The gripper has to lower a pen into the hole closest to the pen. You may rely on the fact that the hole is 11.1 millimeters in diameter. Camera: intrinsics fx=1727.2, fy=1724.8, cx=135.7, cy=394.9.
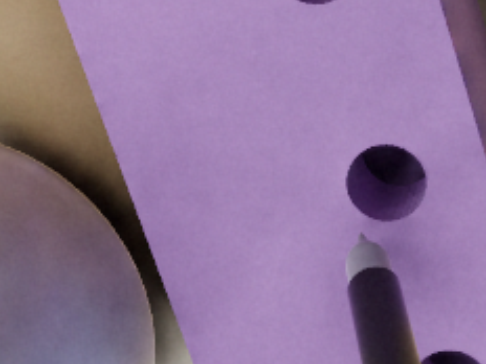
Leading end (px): [361, 234]
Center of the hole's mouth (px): [386, 183]
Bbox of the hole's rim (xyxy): [346, 144, 426, 221]
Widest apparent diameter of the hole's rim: 81 px
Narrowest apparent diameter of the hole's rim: 76 px
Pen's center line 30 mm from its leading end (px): [388, 351]
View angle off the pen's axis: 30°
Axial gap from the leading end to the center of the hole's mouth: 0.7 mm
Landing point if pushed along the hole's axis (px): [361, 232]
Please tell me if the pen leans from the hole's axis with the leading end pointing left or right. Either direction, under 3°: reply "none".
Left
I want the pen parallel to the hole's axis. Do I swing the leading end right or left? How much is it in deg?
Right, 17°
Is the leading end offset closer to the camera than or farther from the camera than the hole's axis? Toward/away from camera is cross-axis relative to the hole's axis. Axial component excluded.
Farther
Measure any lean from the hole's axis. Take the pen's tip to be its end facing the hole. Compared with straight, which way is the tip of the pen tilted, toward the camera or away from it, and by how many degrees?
Toward the camera, 4°
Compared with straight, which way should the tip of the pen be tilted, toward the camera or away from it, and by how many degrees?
Away from the camera, 4°
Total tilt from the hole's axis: 17°
